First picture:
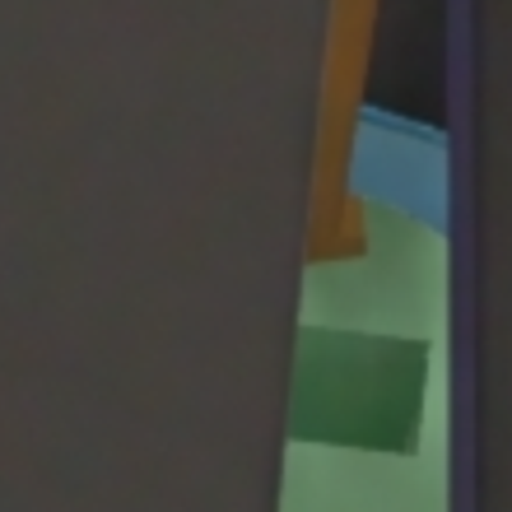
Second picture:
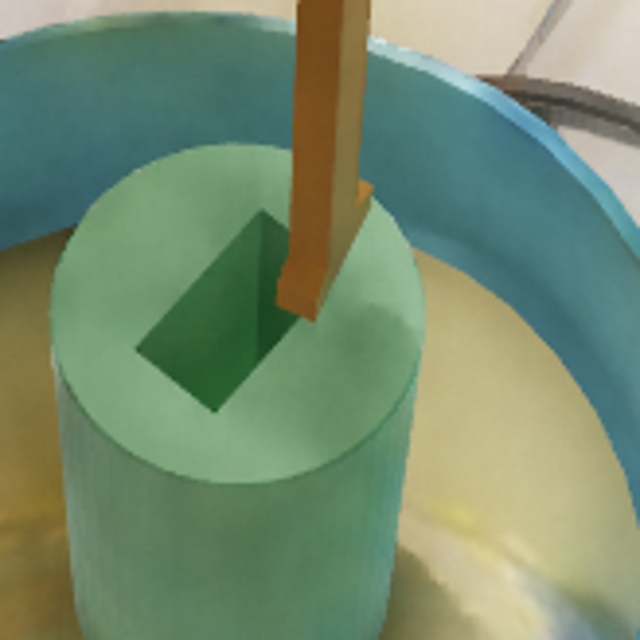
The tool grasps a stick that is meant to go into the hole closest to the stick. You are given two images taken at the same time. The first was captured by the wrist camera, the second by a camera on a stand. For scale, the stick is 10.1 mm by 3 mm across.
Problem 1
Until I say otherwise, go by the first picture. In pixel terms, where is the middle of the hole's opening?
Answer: [315, 384]
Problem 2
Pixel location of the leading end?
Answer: [288, 244]
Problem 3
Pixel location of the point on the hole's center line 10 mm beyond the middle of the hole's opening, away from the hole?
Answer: [322, 336]
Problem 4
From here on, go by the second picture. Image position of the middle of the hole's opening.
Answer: [238, 309]
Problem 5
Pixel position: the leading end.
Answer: [323, 256]
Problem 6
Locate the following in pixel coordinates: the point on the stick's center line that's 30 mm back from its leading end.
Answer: [336, 47]
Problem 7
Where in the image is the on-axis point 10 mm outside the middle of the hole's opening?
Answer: [239, 250]
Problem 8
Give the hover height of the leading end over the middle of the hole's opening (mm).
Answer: 11 mm
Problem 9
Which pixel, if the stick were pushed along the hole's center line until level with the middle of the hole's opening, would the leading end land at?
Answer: [318, 323]
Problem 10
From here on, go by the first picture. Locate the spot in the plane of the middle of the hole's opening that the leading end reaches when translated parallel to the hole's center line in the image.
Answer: [281, 302]
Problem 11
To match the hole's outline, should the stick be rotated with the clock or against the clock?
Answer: with
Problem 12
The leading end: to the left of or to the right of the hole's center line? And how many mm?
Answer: Left, 3 mm
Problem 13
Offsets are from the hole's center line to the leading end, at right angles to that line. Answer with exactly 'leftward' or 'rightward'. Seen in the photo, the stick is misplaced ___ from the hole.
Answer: leftward
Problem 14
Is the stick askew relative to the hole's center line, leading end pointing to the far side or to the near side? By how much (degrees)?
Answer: Far side, 1°
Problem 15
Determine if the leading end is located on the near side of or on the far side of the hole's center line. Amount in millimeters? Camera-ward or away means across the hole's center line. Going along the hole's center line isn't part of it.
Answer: Far side, 5 mm
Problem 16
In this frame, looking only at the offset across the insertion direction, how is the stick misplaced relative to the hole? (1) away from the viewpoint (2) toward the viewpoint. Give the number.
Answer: 1
